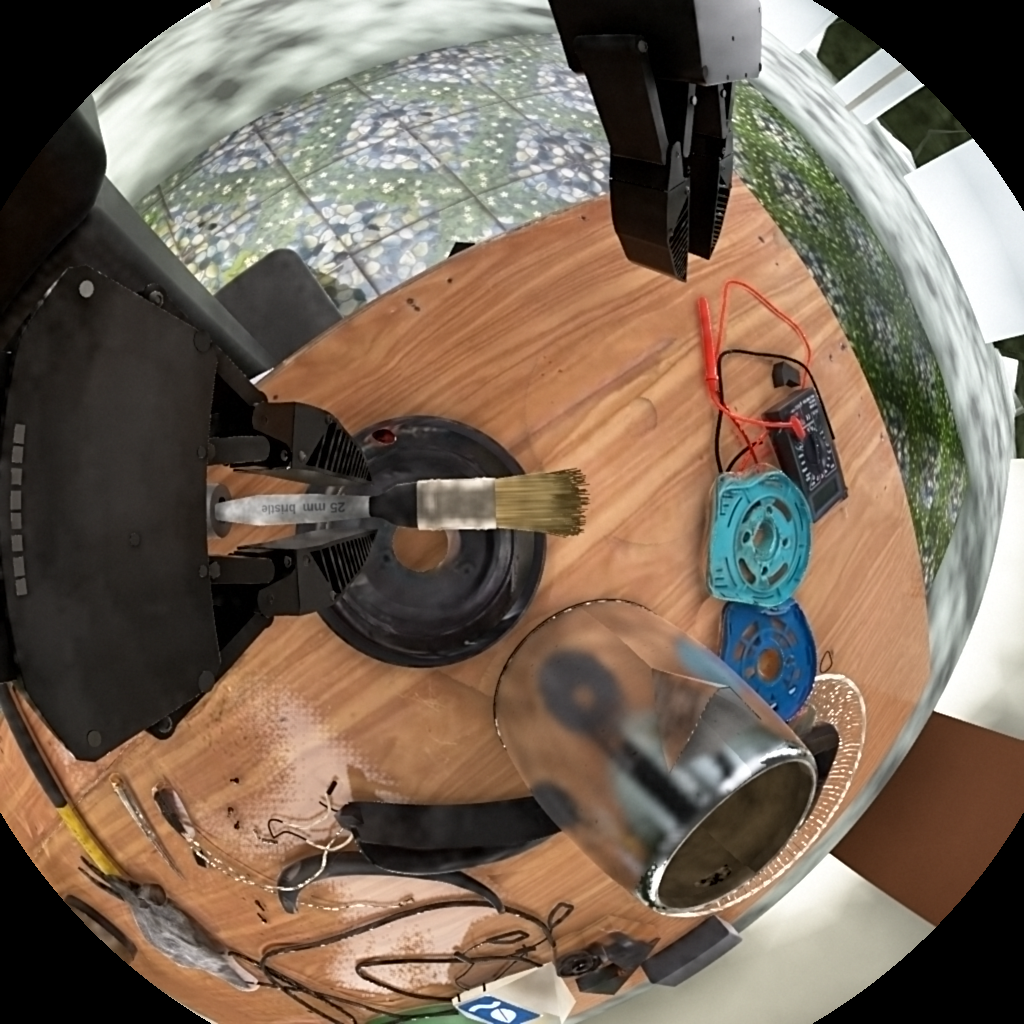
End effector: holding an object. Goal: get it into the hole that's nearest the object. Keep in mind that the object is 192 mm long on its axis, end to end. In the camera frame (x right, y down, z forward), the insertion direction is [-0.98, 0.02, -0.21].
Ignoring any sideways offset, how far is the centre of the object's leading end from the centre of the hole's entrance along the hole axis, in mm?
1.4 mm

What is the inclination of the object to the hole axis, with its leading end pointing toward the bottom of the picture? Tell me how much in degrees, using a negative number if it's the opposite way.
1

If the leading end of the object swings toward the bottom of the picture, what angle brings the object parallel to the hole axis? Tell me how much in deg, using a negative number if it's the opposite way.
-1

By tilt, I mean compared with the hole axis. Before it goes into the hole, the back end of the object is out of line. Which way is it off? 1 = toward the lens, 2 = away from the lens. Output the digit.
1

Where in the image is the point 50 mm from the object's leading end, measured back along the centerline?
[290, 509]

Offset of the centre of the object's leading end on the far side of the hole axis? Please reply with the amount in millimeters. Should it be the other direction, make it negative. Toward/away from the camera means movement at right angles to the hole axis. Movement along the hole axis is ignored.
-7.0

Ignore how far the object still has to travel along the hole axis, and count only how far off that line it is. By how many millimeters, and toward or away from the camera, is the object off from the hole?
7.0 mm toward the camera.

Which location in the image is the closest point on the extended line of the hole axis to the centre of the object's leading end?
[224, 510]

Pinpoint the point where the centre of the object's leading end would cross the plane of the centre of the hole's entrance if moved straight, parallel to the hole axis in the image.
[216, 511]

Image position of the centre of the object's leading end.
[218, 511]

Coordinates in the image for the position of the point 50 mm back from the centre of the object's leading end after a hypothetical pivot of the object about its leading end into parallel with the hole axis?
[300, 509]

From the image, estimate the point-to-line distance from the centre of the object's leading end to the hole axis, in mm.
7.0 mm
